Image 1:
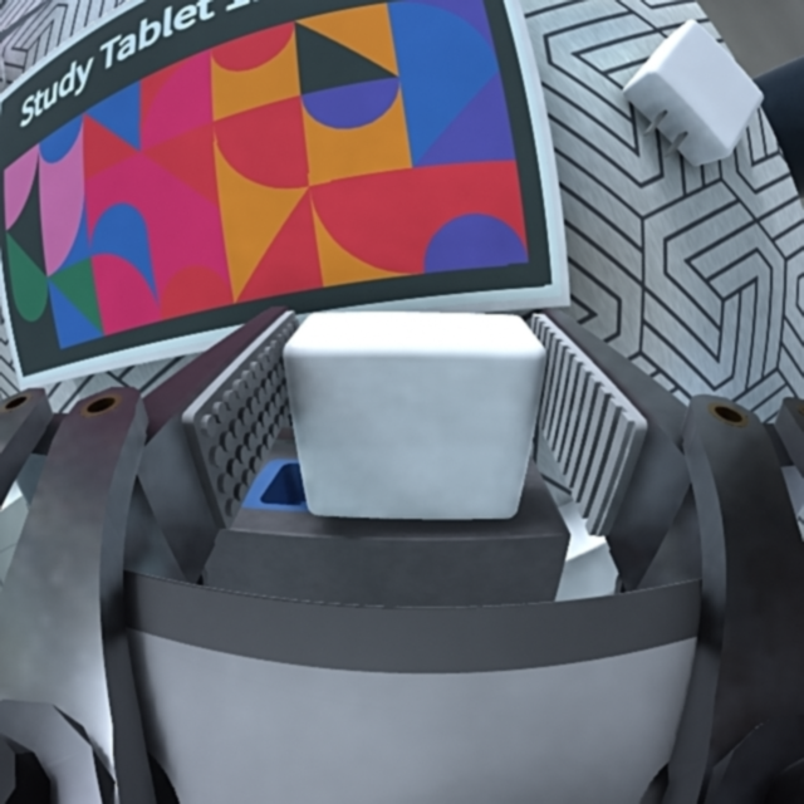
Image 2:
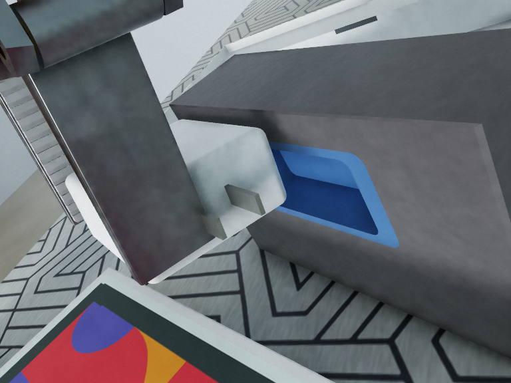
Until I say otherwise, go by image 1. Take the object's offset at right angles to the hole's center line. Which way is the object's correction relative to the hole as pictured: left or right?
Left

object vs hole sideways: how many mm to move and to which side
17.5 mm, left

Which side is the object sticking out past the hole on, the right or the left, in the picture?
right

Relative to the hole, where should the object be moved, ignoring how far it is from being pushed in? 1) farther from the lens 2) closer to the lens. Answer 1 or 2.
1

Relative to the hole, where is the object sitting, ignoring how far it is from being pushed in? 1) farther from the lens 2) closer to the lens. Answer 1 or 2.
2

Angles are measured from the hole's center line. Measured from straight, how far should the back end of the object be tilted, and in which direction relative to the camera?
10.6°, away from the camera

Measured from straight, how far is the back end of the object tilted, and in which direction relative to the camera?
10.6°, toward the camera
